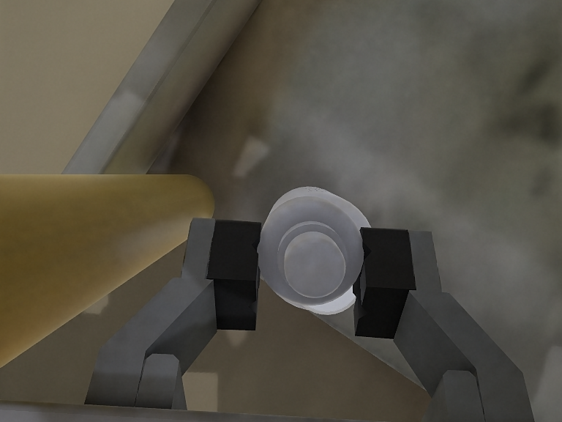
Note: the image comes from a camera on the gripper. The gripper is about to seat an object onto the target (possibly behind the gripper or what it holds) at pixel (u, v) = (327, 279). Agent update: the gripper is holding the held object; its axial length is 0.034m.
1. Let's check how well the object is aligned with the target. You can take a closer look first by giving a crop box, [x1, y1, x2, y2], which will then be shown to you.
[190, 140, 420, 370]
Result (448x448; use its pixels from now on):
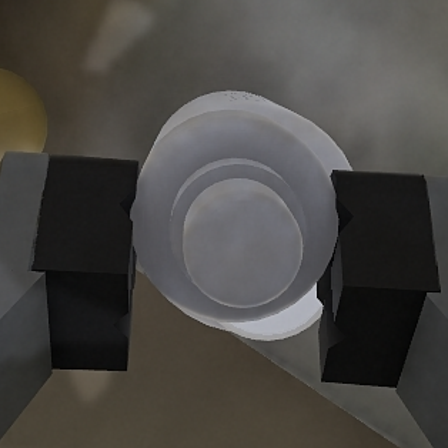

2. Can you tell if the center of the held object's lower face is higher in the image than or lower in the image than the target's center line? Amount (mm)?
8.5 mm higher

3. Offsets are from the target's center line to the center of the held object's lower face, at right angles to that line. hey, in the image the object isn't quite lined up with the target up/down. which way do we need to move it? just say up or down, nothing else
down

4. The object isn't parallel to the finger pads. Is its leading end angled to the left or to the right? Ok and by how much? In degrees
0.0°
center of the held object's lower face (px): [229, 203]
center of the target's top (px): [267, 271]
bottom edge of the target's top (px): [267, 340]
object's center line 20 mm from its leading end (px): [236, 227]
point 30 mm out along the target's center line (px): [288, 327]
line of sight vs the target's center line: 10.6°
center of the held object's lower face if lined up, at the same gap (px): [269, 275]
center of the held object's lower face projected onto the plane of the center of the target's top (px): [228, 200]
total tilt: 0.3°
